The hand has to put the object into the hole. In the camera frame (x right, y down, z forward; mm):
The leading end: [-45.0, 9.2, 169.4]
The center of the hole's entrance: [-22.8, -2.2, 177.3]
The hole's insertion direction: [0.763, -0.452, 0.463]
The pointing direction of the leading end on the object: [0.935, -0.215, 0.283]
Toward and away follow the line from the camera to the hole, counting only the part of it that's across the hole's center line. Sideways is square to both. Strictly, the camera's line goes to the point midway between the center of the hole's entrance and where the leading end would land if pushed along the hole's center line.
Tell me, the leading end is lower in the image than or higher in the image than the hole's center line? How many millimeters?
Higher, 1.1 mm

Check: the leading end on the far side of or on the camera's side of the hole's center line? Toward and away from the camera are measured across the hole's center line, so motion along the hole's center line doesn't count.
Far side

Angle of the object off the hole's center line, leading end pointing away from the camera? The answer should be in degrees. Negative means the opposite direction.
-12

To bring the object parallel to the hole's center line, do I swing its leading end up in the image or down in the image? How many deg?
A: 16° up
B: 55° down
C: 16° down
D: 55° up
A
